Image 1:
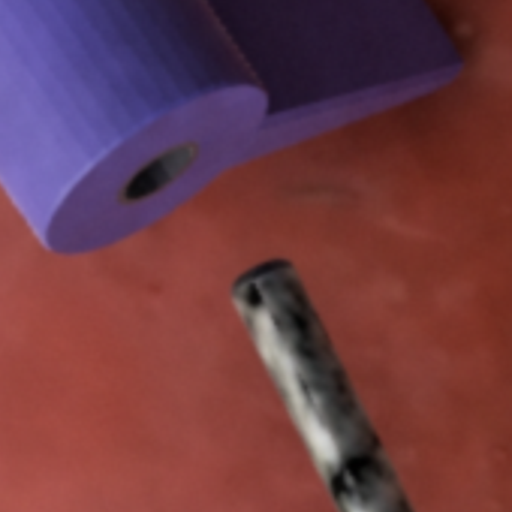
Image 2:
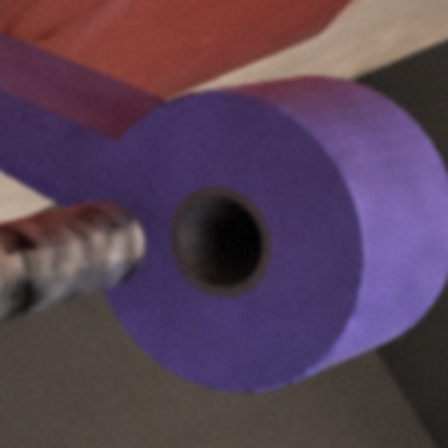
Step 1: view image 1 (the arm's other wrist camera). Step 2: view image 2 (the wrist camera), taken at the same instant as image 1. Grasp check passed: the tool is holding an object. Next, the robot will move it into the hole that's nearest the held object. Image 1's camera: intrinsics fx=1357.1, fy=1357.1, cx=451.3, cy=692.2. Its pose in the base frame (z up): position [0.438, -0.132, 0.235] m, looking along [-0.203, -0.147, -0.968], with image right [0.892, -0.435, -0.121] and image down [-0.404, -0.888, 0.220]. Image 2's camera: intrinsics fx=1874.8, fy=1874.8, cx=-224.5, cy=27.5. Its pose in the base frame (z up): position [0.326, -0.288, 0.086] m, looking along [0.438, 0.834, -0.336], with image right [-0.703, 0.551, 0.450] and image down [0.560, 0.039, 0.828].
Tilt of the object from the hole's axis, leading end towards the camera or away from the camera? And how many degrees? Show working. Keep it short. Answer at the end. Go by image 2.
Leading end at (109, 242)
20 mm back along its center line: (31, 264)
If it were straight, that would be at (6, 268)
The difference has a component of 23.8 px towards the camera
At about 8.31 px/mm, that's 23.8 / 8.31 = 2.9 mm
Its rear end leans asin(2.9 / 20) = 8° that way, so its leading end points away from the camera
=> Away, 8 degrees
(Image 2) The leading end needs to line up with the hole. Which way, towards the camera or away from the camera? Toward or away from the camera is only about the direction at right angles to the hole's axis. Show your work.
Image 2: leading end at (109, 242), hole at (219, 241)
Image 1: leading end at (258, 272), hole at (158, 173)
Let g be the gap along the axis, d the offset away from image 2's camera, and s the offset downward in image 2
s ≈ -3.1 mm
In image 2 it looks 11.1 mm out along the axis: 0.48 g + 0.88 d + 0.01 s = 11.1
In image 1 it looks 16.6 mm out along the axis: 0.96 g + 0.03 d - 0.29 s = 16.6
Solving: g = 16.2 mm, d = 3.8 mm
=> Towards
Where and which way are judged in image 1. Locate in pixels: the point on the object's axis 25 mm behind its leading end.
(344, 445)
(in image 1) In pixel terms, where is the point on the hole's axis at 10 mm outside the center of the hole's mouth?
(204, 240)
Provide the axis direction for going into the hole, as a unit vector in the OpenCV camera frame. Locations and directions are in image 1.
[-0.57, -0.82, -0.11]
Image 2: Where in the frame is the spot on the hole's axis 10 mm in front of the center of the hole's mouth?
(176, 254)
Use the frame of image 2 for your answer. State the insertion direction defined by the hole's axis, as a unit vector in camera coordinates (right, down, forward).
[0.65, -0.05, 0.76]
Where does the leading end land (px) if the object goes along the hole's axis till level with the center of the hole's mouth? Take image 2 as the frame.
(183, 223)
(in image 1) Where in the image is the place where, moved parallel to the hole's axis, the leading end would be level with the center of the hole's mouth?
(185, 165)
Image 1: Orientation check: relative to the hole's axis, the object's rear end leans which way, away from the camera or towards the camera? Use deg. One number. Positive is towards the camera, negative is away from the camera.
2
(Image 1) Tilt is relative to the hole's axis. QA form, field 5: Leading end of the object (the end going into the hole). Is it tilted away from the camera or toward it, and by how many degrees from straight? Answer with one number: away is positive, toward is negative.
2°
